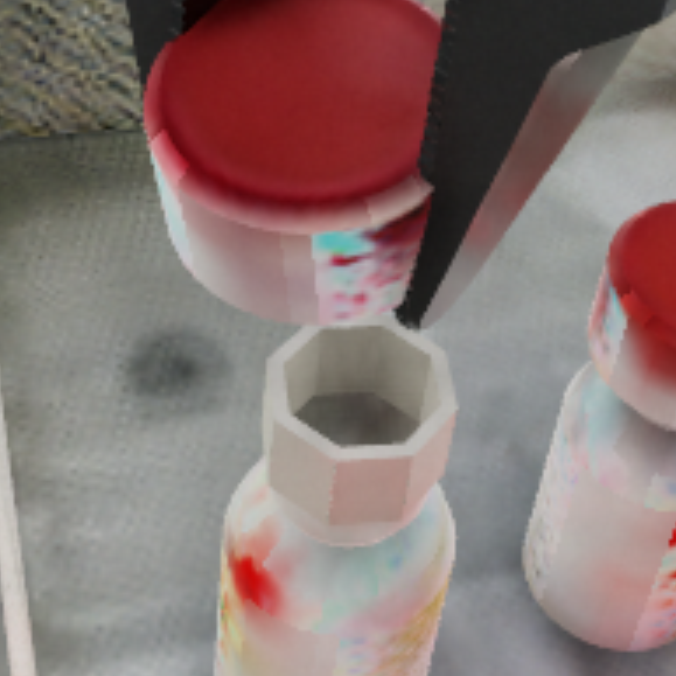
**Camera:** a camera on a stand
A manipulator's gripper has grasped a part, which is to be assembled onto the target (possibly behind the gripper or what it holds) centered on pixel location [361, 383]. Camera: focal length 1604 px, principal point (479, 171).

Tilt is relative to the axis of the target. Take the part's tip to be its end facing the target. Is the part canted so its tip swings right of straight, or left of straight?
Right
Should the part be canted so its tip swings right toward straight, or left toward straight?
Left
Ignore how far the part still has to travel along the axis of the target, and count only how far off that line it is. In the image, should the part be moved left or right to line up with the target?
Right
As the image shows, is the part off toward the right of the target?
No
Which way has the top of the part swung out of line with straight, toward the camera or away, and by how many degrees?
Toward the camera, 11°
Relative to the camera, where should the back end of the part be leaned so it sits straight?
Away from the camera
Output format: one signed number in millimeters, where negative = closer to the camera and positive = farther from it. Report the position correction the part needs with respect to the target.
8.4
